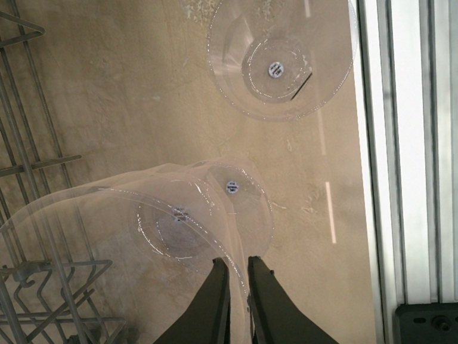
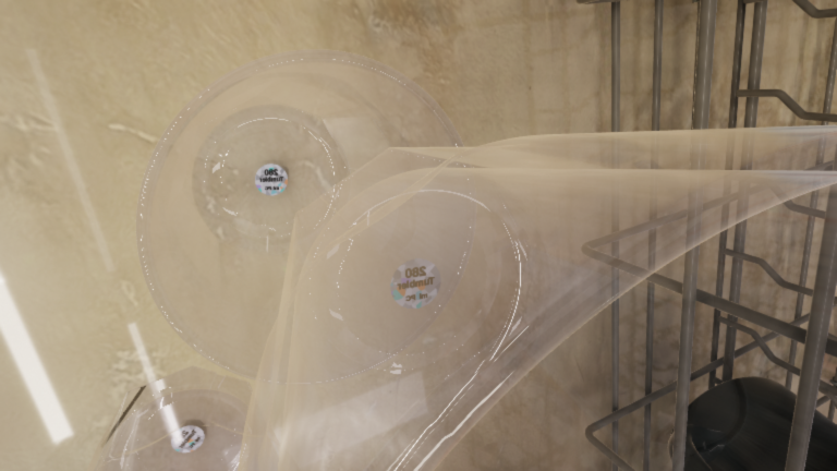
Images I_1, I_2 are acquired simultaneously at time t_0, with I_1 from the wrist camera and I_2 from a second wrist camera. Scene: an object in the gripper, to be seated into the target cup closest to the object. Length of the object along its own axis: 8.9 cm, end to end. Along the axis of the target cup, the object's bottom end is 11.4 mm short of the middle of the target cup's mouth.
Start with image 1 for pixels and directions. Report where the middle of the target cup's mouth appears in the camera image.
(211, 222)
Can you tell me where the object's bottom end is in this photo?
(182, 212)
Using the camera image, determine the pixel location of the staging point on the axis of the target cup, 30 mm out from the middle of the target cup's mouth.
(199, 244)
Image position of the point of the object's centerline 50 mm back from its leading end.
(156, 253)
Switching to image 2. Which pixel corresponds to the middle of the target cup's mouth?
(332, 231)
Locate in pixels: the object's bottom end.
(411, 279)
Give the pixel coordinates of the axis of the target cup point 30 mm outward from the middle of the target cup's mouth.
(377, 268)
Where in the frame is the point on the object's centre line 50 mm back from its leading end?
(516, 394)
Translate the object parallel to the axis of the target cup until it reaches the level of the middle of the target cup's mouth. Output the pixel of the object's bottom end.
(393, 265)
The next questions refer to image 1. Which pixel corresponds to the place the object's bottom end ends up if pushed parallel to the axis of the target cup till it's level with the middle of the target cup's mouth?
(187, 206)
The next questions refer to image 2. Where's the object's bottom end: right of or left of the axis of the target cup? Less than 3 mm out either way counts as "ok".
Right
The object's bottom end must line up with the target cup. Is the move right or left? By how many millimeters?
Left, 15.9 mm
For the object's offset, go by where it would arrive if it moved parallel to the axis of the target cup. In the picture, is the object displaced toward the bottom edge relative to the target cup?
Yes
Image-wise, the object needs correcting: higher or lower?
Higher
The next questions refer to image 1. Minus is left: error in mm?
-16.3 mm
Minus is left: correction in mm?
16.3 mm
